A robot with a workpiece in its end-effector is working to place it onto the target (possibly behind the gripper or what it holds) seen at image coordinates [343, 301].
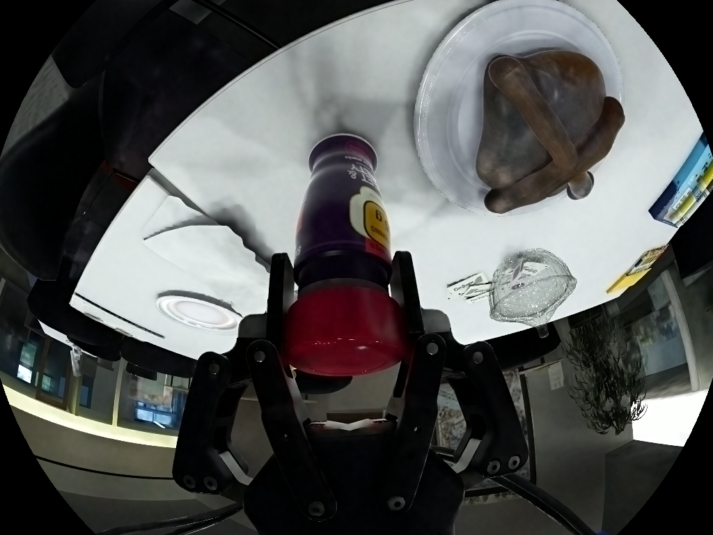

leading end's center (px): (344, 318)
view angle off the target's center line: 65.1°
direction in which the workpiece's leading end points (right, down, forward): [-0.07, -0.78, 0.62]
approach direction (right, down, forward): [-0.04, -0.84, 0.53]
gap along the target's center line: 8.2 mm
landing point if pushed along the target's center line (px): (343, 301)

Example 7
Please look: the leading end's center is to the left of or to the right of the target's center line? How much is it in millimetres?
right, 0.3 mm

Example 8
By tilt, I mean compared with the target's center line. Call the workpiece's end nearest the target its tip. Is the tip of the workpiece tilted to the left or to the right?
The tip is tilted to the left.

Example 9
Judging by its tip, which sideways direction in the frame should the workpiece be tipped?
Right

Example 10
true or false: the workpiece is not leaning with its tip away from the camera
false
